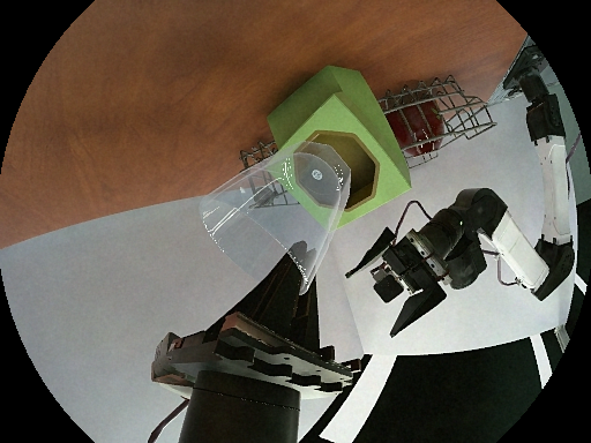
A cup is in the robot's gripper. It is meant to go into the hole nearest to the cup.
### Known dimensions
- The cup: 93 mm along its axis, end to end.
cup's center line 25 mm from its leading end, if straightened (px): (307, 187)
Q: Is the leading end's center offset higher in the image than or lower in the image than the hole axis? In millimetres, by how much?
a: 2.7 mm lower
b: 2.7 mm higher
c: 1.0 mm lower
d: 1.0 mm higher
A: b
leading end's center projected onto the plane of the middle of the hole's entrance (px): (322, 168)
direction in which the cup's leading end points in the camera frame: [0.52, -0.65, 0.56]
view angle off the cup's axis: 42°
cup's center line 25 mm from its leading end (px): (303, 189)
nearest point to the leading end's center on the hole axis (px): (330, 179)
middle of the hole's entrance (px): (334, 173)
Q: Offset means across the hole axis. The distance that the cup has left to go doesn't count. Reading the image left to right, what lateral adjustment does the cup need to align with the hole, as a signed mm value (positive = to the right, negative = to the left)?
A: +11.7 mm
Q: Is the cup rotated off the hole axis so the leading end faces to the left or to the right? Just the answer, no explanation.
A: right
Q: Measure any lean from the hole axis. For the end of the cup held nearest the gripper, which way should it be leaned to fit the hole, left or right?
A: right
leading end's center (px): (318, 173)
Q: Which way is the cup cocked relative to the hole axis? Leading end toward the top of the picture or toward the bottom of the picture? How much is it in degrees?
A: up, 7°
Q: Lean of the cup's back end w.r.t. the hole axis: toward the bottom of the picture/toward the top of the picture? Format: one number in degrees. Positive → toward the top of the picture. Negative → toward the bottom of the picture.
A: -7
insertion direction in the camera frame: [0.40, -0.60, 0.69]
